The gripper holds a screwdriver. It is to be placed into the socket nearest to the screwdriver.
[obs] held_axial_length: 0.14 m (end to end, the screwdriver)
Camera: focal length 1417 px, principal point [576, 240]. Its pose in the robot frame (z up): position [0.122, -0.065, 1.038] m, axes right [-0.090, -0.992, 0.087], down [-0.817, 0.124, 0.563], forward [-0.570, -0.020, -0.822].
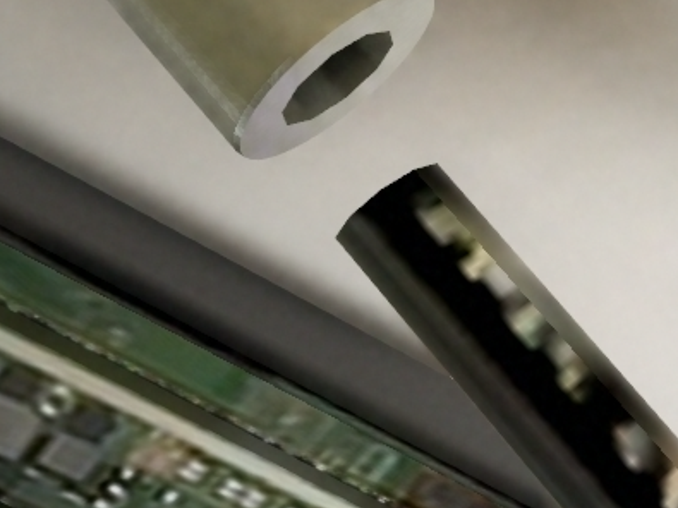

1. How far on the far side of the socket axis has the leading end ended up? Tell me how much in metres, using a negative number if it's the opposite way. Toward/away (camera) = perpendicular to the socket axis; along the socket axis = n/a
-0.0026

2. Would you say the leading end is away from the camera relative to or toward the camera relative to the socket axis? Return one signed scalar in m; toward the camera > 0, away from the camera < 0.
0.0026

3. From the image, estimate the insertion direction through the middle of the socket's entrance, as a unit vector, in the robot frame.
[0.61, 0.56, -0.56]

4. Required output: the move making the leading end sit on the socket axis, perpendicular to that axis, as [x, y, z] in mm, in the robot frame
[-0.2, -3.1, -3.3]

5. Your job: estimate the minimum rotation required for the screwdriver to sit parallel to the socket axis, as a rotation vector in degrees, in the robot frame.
[0, 0, 0]
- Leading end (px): [387, 200]
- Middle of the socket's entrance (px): [339, 76]
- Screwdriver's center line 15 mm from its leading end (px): [512, 345]
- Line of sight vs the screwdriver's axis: 79°
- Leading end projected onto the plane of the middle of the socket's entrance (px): [298, 98]
